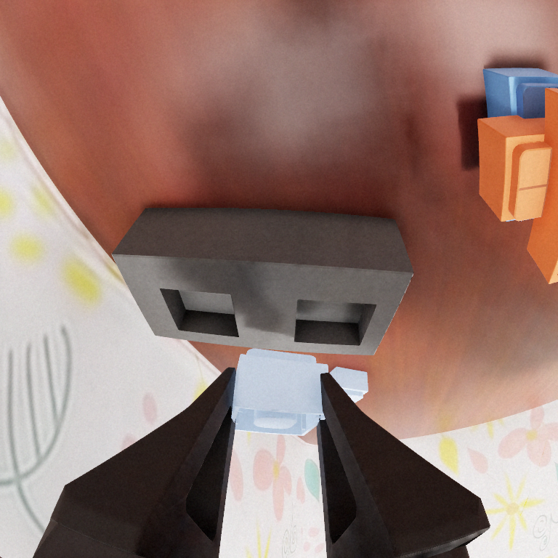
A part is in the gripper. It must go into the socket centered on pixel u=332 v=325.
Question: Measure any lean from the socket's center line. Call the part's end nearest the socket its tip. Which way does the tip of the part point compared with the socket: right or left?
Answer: Left

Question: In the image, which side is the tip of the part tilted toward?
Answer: Left

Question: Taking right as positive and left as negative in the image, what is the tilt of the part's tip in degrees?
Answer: -5°

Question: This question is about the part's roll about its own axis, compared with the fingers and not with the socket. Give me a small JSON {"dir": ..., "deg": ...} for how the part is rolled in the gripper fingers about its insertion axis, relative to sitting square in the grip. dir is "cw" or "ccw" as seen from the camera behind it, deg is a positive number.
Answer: {"dir": "cw", "deg": 13}

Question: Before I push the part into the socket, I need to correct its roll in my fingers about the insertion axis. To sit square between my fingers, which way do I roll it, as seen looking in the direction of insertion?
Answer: Counterclockwise

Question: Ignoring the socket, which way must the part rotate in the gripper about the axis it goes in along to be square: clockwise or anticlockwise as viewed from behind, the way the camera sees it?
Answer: anticlockwise

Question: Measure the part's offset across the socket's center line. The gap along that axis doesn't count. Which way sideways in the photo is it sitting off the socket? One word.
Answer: left

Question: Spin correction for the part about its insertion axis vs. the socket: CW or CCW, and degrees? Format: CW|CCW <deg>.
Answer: CCW 13

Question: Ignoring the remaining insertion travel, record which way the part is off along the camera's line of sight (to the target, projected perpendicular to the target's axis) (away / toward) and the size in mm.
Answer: Toward, 4.5 mm

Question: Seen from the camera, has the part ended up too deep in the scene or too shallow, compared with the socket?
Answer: Too shallow

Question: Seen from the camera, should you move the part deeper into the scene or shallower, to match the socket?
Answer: Deeper
